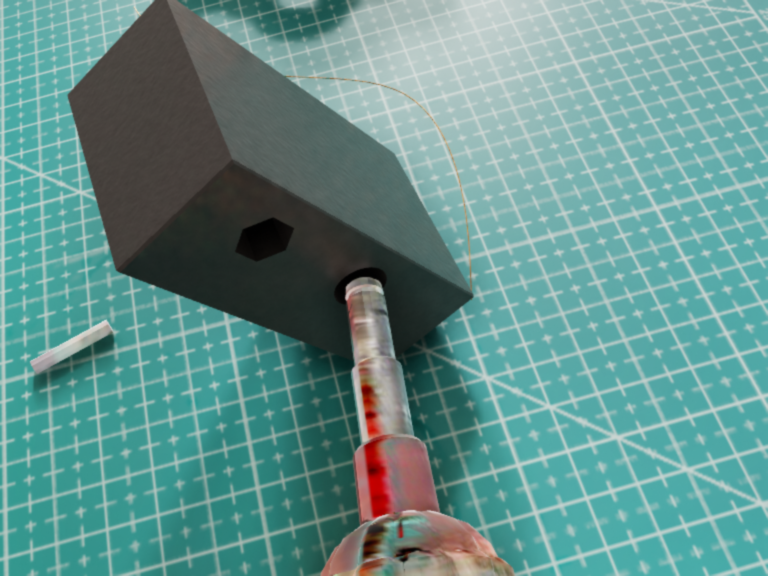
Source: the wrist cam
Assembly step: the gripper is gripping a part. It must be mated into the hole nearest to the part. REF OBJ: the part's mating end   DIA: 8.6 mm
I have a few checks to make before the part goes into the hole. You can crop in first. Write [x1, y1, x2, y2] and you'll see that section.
[250, 240, 480, 470]
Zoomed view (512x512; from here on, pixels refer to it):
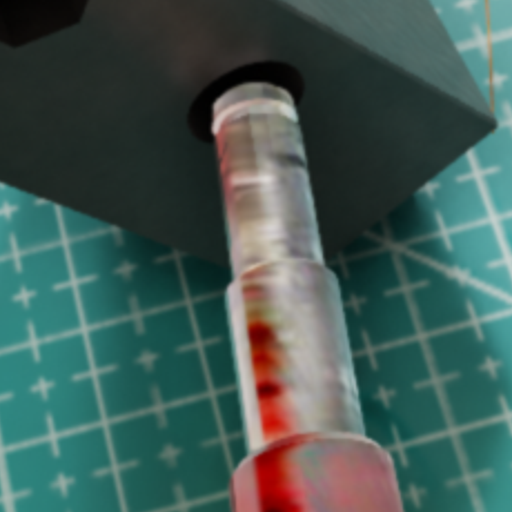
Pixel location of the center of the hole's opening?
[246, 103]
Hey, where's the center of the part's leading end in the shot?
[251, 101]
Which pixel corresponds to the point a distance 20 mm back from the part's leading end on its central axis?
[285, 318]
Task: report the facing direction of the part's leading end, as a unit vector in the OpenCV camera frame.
[-0.14, -0.81, 0.57]
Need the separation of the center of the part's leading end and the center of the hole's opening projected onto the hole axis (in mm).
1.3
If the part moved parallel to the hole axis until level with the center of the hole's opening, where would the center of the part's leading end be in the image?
[245, 89]
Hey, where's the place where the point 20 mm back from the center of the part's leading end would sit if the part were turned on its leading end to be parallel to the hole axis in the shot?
[346, 301]
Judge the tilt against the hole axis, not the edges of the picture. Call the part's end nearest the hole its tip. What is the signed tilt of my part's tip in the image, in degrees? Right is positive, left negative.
13°
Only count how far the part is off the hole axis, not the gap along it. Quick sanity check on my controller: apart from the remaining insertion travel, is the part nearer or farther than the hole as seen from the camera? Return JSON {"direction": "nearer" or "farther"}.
{"direction": "nearer"}
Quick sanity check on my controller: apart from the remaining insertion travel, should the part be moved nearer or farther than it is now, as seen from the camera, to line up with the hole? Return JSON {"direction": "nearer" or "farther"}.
{"direction": "farther"}
